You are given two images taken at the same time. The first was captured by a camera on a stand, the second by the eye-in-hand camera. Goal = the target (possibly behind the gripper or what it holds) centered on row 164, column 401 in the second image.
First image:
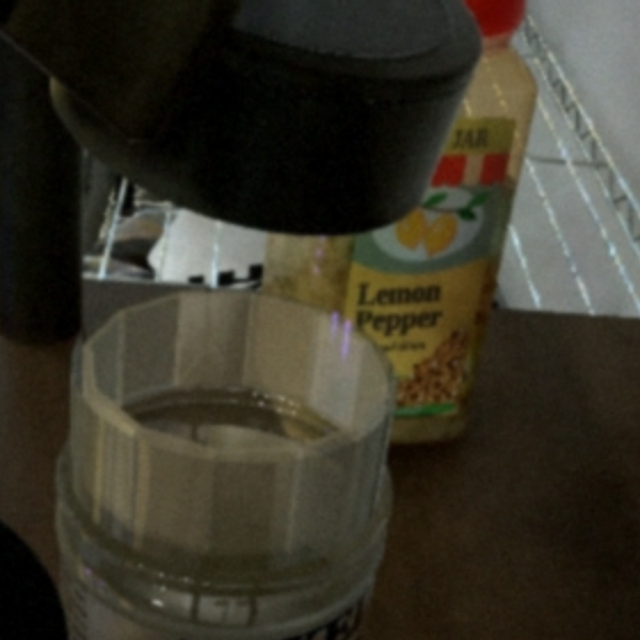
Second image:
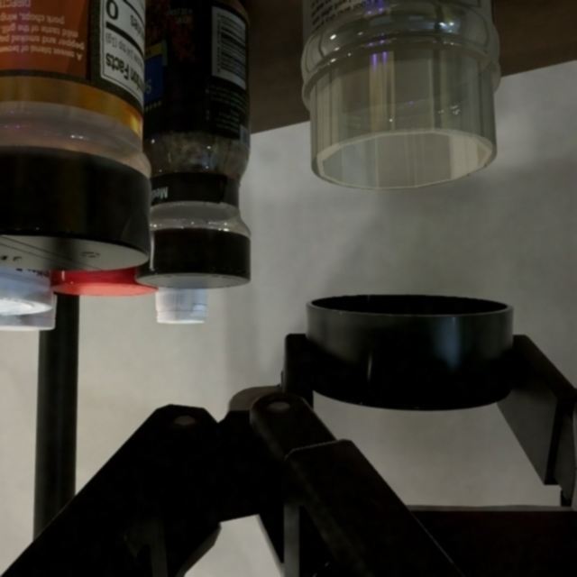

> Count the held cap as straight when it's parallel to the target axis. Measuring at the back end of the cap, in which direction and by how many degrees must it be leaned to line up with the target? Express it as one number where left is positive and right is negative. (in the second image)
-3°
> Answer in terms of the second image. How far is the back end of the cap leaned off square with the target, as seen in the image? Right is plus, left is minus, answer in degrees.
-3°
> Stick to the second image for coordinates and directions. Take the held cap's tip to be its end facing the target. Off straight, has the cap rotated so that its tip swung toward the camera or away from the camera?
Toward the camera
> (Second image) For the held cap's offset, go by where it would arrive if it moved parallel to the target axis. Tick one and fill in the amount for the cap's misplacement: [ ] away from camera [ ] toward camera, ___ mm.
Toward camera, 1.9 mm
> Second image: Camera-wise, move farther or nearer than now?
Farther
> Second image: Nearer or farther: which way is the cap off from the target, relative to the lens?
Nearer
